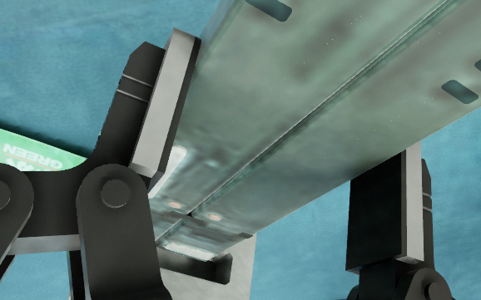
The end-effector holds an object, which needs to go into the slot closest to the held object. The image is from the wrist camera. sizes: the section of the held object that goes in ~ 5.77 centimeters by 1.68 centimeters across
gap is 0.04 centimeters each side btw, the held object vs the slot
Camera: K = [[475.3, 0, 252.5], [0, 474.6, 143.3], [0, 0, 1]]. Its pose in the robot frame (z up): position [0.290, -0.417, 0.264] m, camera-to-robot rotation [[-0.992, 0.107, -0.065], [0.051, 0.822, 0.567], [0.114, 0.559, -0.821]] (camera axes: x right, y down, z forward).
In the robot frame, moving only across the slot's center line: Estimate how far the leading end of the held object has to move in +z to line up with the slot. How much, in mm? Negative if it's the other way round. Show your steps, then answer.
Move right ≈ 16.5 mm, along [-0.87, 0.47, -0.11]
Move down in the image ≈ 7.1 mm, along [0.13, 0.44, 0.89]
z: 16.5 × -0.11 + 7.1 × 0.89 = 4.5 mm
Answer: 4.5
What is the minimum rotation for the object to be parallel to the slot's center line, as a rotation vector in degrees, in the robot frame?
[2, -2, -2]
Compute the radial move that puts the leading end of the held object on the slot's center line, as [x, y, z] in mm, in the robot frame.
[-13.5, 10.9, 4.5]
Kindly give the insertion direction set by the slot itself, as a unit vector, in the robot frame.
[0.47, 0.76, -0.44]
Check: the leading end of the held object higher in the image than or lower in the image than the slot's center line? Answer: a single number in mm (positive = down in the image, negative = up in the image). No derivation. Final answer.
-7.1
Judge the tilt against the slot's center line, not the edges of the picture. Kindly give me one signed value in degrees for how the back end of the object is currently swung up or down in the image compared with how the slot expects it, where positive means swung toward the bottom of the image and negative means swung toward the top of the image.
+3°
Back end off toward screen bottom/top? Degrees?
Toward screen bottom, 3°
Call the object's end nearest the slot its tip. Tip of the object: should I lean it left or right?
Left.
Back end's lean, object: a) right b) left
b
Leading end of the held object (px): [155, 232]
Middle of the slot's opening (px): [180, 255]
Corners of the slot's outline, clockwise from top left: [129, 223], [233, 253], [229, 286], [120, 257]
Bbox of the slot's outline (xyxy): [120, 223, 233, 286]
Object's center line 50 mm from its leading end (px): [189, 203]
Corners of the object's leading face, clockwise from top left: [103, 201], [210, 234], [204, 262], [93, 230]
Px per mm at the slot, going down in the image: 1.9
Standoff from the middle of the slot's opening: 7.3 mm
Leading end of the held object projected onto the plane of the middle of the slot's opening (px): [150, 237]
